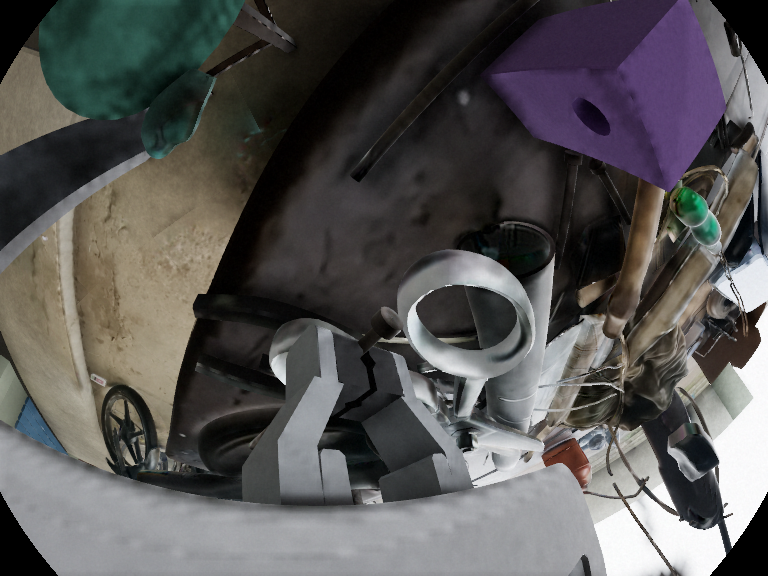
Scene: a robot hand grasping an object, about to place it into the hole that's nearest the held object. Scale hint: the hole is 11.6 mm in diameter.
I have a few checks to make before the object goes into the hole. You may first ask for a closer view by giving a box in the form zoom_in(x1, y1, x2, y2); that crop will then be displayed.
zoom_in(290, 30, 650, 390)
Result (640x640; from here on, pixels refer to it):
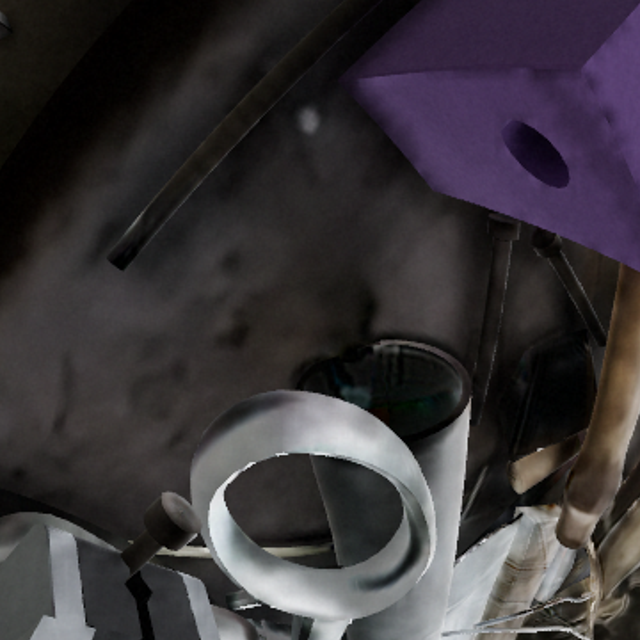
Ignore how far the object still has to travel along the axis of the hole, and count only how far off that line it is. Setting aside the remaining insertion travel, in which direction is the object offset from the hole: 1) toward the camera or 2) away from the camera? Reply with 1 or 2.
1
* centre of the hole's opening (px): (534, 154)
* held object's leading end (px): (182, 512)
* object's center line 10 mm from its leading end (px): (139, 552)
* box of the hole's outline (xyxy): [500, 119, 570, 188]
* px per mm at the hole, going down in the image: 7.7
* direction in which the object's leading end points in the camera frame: [0.63, -0.66, -0.41]
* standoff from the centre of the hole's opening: 71 mm
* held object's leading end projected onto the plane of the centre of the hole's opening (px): (537, 149)
